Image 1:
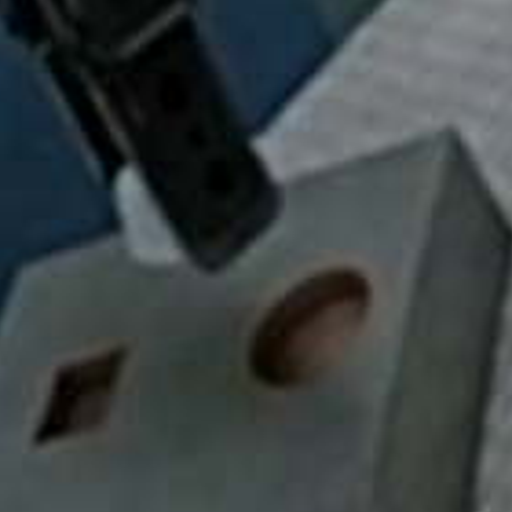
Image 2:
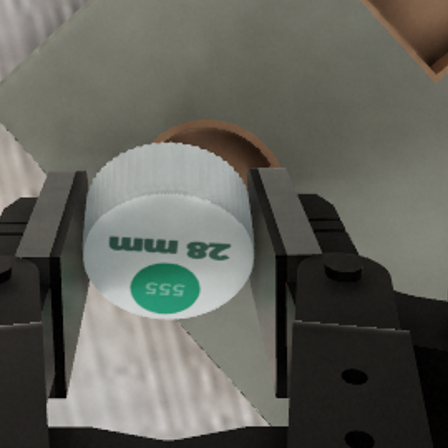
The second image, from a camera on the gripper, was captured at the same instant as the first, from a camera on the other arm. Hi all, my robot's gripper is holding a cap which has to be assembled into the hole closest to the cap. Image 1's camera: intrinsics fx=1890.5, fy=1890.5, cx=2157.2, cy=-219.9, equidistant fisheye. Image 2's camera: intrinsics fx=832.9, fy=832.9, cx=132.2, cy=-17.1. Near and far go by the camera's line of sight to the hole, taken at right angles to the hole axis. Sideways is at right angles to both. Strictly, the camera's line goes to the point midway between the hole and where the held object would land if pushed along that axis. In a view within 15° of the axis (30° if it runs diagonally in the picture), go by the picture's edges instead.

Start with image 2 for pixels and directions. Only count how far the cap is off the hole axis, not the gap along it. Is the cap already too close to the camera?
Yes
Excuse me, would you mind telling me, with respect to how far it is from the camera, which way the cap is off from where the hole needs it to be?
Too near the camera
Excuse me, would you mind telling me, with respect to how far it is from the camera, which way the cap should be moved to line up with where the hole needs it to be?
Farther from the camera
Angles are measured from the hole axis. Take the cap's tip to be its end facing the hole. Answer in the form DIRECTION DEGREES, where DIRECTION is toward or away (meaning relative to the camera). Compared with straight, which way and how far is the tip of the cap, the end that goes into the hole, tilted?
toward 19.5
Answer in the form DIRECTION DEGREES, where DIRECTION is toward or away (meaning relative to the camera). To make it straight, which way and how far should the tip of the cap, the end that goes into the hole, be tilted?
away 19.5
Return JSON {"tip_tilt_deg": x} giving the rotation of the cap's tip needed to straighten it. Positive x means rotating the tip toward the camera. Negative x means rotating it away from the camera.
{"tip_tilt_deg": -19.5}
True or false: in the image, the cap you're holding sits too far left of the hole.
True
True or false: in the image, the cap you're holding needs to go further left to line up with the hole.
False
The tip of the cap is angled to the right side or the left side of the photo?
It is angled to the left side.
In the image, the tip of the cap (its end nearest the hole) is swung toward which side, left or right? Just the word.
left
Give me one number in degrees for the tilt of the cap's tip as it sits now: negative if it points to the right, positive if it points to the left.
+10.6°
